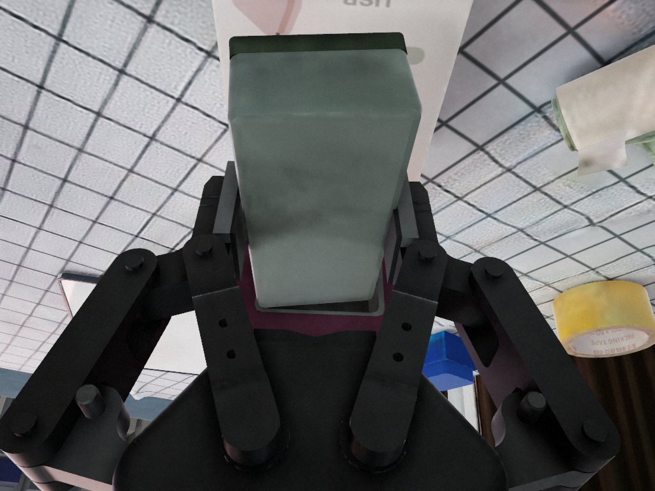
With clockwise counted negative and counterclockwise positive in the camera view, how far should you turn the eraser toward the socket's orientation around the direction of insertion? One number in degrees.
-7°
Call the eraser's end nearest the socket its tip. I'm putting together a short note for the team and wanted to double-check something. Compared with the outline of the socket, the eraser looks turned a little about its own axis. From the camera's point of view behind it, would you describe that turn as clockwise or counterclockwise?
Counterclockwise
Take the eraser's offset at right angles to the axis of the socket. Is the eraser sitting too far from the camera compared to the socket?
Yes
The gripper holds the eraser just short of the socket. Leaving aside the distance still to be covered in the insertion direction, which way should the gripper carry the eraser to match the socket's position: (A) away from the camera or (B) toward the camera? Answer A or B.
B
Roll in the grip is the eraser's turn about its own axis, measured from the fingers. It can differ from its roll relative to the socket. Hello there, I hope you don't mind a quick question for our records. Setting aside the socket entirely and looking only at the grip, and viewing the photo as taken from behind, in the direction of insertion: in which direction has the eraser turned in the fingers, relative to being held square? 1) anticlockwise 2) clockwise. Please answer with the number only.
1
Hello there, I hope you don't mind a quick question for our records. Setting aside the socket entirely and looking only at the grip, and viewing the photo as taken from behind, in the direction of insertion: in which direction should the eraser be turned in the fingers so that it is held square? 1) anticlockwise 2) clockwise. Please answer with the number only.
2
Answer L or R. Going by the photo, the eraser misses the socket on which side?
L
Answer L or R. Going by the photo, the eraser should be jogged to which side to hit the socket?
R
